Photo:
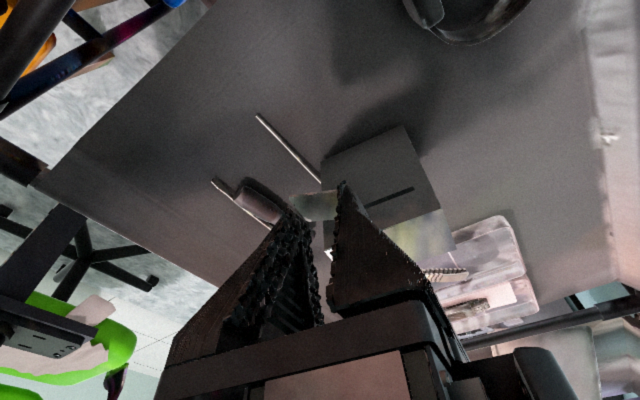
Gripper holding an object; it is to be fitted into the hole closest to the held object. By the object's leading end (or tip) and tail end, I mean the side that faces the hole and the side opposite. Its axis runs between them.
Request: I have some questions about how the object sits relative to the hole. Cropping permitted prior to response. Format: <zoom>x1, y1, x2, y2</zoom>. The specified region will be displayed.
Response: <zoom>200, 120, 450, 370</zoom>
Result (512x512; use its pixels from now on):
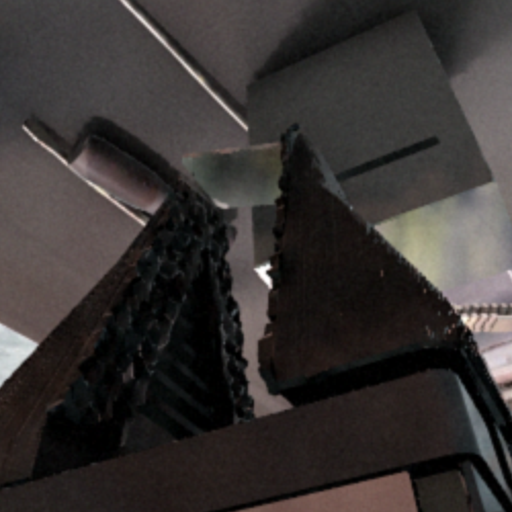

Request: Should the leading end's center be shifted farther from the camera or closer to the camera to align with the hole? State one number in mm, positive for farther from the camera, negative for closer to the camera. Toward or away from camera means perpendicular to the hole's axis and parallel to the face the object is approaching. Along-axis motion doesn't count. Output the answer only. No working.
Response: 12.5

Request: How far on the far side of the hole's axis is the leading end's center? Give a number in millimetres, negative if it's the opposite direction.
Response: -12.5

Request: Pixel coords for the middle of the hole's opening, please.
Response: (381, 161)

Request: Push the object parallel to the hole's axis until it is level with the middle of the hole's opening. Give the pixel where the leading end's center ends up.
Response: (302, 247)

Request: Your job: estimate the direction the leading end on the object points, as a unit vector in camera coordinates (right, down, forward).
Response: [0.47, 0.64, 0.61]

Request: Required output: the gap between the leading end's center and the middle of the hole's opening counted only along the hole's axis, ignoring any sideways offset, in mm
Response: 19.1

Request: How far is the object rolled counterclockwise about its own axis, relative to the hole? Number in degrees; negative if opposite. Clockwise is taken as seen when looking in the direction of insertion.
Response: -20

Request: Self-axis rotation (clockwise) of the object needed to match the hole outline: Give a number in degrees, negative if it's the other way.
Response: -20

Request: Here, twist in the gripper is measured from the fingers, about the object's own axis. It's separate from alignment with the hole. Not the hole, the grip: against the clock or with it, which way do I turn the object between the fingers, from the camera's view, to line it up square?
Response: against

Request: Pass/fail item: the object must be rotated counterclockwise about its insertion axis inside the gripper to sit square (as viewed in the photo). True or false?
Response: True

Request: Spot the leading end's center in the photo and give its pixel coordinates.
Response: (270, 203)

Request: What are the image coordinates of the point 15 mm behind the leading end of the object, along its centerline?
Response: (240, 163)

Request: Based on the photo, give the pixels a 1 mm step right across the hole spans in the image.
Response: 3.7

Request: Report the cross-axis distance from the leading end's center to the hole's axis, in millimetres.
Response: 32.3
